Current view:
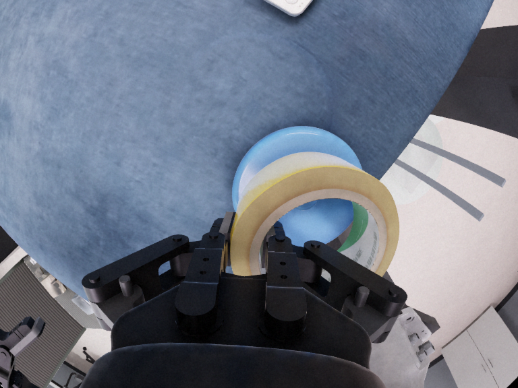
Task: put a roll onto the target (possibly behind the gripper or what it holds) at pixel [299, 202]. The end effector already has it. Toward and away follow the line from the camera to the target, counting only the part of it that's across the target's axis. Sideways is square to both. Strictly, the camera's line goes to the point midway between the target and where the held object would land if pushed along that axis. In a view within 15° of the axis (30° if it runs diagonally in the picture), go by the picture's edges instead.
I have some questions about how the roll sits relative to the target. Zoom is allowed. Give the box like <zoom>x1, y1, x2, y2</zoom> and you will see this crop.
<zoom>190, 120, 390, 320</zoom>
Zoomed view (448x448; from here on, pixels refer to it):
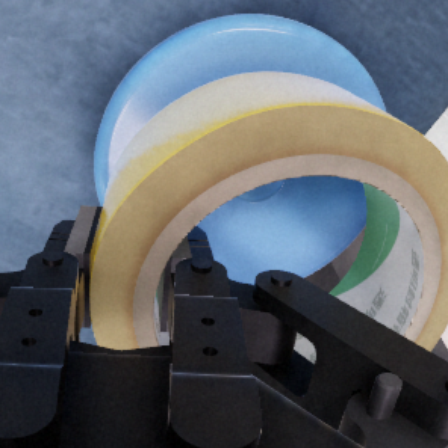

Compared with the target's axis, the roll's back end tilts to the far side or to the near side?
near side

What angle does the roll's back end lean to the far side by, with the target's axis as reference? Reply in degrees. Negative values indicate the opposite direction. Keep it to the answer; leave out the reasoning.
-3

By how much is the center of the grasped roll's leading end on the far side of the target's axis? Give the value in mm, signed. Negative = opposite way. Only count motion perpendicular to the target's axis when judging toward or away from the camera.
14.7

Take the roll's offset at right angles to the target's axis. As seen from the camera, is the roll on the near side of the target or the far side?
far

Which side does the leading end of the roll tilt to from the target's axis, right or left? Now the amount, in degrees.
left, 3 degrees

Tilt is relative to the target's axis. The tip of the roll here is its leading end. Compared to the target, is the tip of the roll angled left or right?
Left.

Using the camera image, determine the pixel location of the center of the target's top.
(245, 184)

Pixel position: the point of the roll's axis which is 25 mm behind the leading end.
(278, 264)

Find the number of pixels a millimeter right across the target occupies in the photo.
2.9

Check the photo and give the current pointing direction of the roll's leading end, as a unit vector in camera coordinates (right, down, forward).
[-0.01, -0.34, 0.94]

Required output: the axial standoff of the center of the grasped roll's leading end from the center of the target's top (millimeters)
6.3 mm

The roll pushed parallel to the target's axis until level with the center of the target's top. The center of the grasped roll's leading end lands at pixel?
(258, 218)

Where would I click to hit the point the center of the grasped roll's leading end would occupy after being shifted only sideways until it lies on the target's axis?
(248, 192)
